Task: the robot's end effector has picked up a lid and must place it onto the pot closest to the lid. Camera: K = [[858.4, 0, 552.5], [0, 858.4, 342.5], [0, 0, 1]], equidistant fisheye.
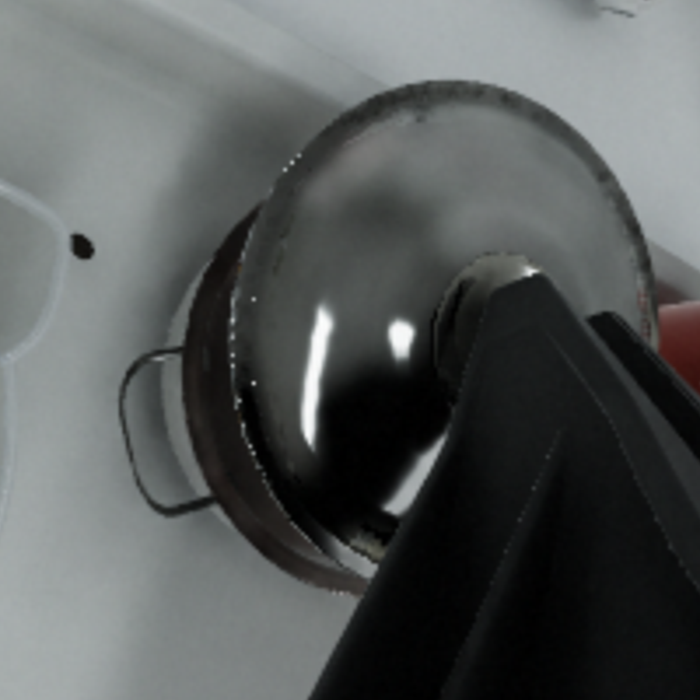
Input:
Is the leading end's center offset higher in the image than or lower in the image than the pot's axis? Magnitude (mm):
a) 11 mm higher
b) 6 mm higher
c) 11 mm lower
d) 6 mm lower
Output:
b
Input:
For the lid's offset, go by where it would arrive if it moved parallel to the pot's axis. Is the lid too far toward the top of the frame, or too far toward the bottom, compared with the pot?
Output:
Too far toward the top
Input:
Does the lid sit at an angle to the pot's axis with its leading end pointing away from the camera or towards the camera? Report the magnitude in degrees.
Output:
Away, 1 deg
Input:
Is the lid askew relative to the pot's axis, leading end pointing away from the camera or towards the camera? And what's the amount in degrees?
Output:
Away, 1 deg
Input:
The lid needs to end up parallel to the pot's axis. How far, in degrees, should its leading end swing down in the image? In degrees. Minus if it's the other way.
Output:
7
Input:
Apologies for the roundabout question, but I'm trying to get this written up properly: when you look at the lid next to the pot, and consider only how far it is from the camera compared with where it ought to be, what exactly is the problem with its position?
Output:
It's too close to the camera
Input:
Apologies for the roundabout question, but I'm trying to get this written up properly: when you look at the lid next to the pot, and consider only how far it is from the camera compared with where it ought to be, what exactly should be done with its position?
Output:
Move it farther from the camera
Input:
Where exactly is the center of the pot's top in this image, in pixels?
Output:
[392, 379]
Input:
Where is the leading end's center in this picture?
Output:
[479, 339]
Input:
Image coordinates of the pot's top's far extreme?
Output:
[556, 356]
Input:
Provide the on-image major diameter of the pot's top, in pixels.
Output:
434 px
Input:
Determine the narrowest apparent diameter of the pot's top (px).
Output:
374 px
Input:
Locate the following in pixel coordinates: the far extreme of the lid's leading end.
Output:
[656, 319]
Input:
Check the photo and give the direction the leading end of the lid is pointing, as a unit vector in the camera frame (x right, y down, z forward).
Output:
[-0.65, -0.03, 0.76]
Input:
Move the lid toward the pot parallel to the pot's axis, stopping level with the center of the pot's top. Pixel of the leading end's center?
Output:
[357, 358]
